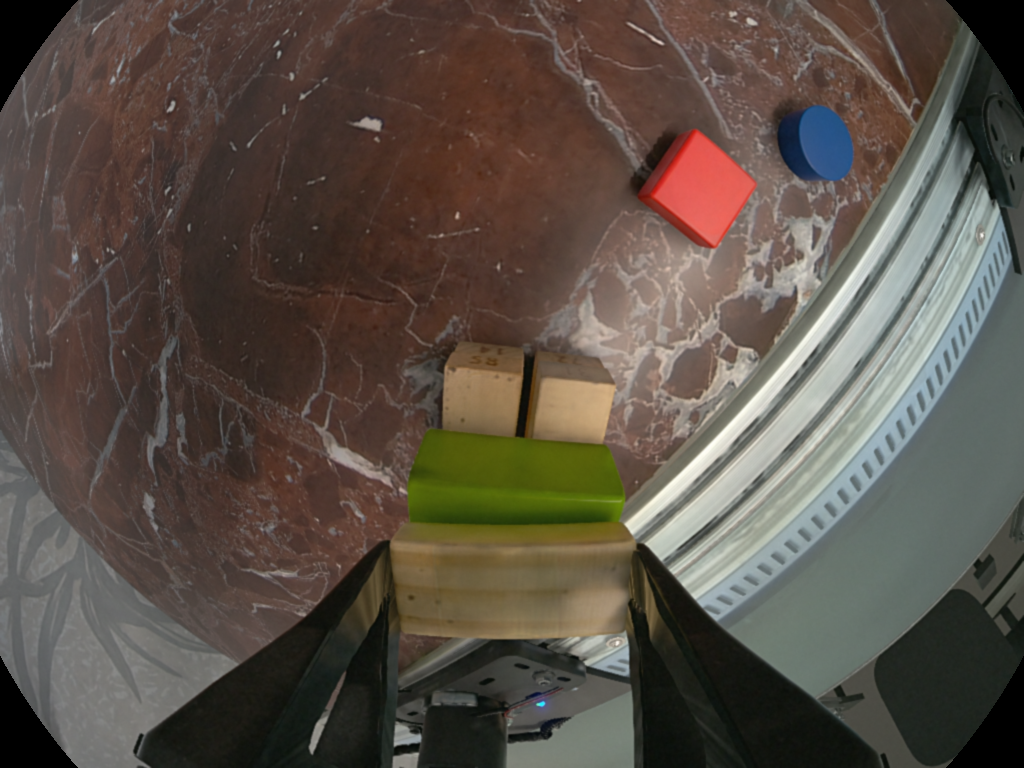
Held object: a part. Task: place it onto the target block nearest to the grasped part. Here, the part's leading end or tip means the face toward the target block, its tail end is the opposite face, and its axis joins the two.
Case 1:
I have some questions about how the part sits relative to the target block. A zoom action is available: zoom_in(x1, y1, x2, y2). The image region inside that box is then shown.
zoom_in(380, 360, 780, 760)
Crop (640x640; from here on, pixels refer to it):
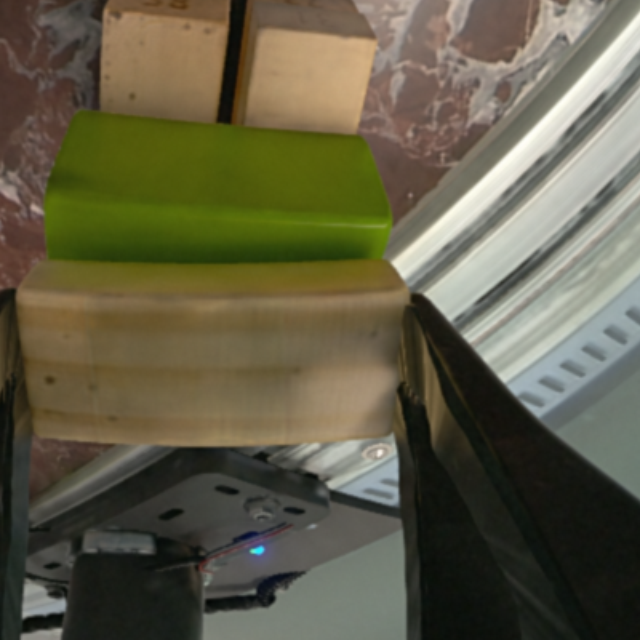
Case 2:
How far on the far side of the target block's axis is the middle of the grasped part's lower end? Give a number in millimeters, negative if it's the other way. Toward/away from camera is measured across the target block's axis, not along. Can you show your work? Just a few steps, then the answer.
Leading end at (214, 336), target block at (212, 275)
Gap along the axis ≈ 9.0 mm
Pushed straight on, it lands at (215, 300)
Its miss has a component of 25.0 px away from the camera
Scale that way ≈ 3.8 px/mm
Offset = 25.0 / 3.8 = 6.6 mm
Answer: 6.6
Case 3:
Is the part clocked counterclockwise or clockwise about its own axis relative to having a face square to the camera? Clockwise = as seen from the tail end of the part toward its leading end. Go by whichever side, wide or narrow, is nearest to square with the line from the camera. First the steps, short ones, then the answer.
Across its leading end, its midline runs from (44, 329) to (385, 329)
Square to the camera, that would run from (44, 324) to (384, 335)
So it's rolled about 2° counterclockwise
Answer: counterclockwise
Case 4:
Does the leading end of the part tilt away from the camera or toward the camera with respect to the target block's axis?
away
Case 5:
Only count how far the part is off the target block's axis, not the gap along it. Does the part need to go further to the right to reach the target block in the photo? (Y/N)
N
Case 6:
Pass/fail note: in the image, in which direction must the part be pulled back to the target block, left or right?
Left
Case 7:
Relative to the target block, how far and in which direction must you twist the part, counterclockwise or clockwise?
Twist it 7° clockwise.
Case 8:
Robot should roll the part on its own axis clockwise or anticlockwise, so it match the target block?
clockwise
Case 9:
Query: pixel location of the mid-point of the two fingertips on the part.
(212, 332)
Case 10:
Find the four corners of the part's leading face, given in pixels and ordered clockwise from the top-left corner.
(38, 255), (390, 255), (378, 396), (52, 395)
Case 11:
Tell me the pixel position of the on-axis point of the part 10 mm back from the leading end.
(213, 365)
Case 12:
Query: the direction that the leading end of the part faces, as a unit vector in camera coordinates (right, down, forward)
[0.02, -0.03, 1.00]
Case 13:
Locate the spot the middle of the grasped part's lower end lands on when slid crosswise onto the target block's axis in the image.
(211, 311)
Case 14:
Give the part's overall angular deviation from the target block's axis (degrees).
21°
